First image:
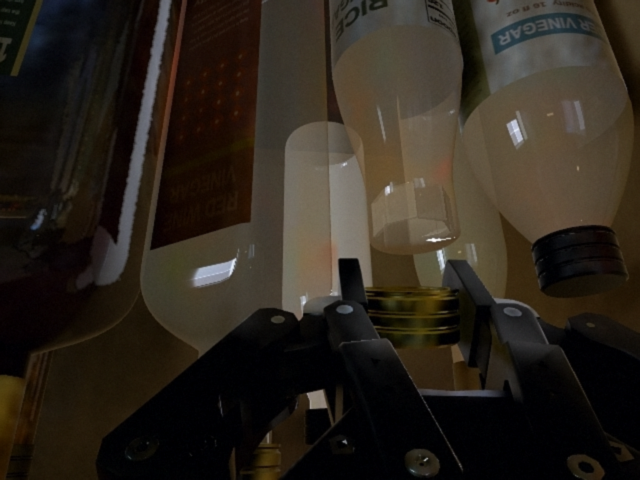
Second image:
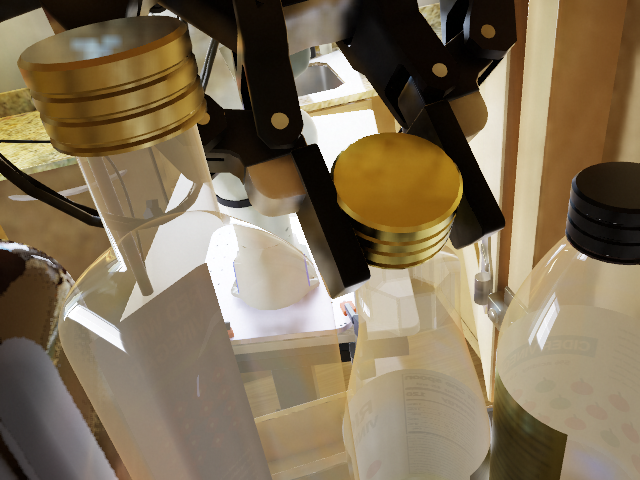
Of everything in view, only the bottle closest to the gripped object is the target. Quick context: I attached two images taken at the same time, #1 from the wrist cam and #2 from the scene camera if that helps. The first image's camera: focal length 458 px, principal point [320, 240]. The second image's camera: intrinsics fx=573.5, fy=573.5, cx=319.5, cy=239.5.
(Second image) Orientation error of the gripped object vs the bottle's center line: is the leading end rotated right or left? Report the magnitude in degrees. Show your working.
Leading end at [389, 218]
10 mm back along its center line: [393, 196]
If it were straight, that would be at [387, 187]
The difference has a component of 5.6 px right
At about 3.75 px/mm, that's 5.6 / 3.75 = 1.5 mm
Its rear end leans asin(1.5 / 10) = 9° that way, so its leading end points left
Answer: 9° left
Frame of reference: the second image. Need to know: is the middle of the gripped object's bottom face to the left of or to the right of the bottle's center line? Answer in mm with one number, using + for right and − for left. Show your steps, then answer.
Leading end at [389, 218], bottle at [405, 266]
Gap along the axis ≈ 18.9 mm
Pushed straight on, it lands at [393, 271]
Its miss has a component of 12.8 px left
Scale that way ≈ 3.36 px/mm
Offset = 12.8 / 3.36 = 3.8 mm
Answer: -3.8
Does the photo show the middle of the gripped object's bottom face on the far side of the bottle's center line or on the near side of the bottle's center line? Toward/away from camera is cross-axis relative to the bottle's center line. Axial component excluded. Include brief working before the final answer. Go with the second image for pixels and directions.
The second image: leading end at [389, 218], bottle at [405, 266]
The first image: leading end at [407, 288], bottle at [414, 237]
Let g be the gap along the axis, d the offset away from the second image's camera, and s the offset to the right in the second image
s ≈ -3.8 mm
In the second image it looks 13.6 mm out along the axis: 0.79 g + 0.61 d + 0.01 s = 13.6
In the first image it looks 17.0 mm out along the axis: 0.91 g - 0.32 d + 0.26 s = 17.0
Solving: g = 19.0 mm, d = -2.2 mm
Answer: near side
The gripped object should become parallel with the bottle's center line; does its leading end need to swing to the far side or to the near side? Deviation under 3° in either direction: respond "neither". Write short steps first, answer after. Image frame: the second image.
If it were straight, the gripped object would be seen about 57° from end-on
It's seen about 38° from end-on
Its rear end leans 57 - 38 = 19° to the near side, so its leading end points to the far side
Answer: near side
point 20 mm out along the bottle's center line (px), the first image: [420, 290]
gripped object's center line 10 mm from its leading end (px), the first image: [407, 317]
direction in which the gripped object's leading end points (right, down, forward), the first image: [0.00, -1.00, 0.05]
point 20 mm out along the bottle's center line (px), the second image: [402, 210]
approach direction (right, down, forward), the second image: [0.13, 0.82, 0.56]
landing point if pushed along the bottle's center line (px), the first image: [402, 238]
